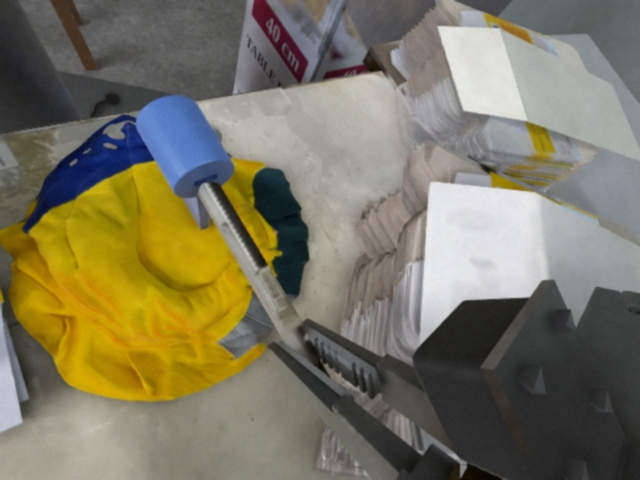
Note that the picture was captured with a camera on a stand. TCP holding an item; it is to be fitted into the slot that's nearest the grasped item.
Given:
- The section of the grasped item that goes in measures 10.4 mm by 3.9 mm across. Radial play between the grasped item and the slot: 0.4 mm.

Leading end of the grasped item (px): [206, 184]
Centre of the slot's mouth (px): [205, 180]
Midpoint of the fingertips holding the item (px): [292, 342]
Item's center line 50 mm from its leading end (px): [259, 274]
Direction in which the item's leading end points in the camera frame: [-0.53, -0.83, 0.14]
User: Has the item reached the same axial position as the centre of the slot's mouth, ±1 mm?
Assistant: Yes
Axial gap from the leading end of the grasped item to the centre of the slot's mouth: 0.8 mm
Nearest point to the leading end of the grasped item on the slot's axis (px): [206, 181]
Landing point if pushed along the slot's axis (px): [205, 183]
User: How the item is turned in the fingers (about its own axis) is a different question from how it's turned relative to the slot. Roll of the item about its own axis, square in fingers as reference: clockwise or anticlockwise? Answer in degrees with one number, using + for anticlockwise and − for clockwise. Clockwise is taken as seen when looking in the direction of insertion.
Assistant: -2
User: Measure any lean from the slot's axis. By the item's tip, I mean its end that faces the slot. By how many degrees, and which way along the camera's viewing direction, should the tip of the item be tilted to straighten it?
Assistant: 3° toward the camera
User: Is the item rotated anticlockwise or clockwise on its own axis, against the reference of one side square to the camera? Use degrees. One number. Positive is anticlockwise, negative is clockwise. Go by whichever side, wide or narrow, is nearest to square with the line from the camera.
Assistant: -22
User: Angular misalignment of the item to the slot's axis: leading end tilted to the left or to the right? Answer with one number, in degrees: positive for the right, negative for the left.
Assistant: 0
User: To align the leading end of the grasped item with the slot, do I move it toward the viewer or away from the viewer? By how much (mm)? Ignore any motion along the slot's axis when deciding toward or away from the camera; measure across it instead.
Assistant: Toward, 2.8 mm
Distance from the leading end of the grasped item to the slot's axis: 3.0 mm
